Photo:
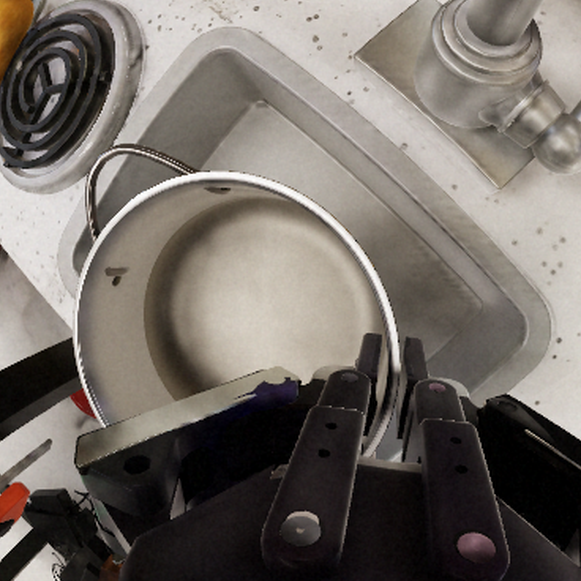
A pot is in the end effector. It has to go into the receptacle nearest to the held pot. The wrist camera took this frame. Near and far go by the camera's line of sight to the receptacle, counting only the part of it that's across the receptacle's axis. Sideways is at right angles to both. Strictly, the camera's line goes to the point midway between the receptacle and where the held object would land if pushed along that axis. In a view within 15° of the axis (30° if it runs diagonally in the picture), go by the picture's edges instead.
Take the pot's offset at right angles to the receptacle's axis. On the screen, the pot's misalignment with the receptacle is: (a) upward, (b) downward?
(b) downward
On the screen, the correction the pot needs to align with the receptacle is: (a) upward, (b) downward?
(a) upward
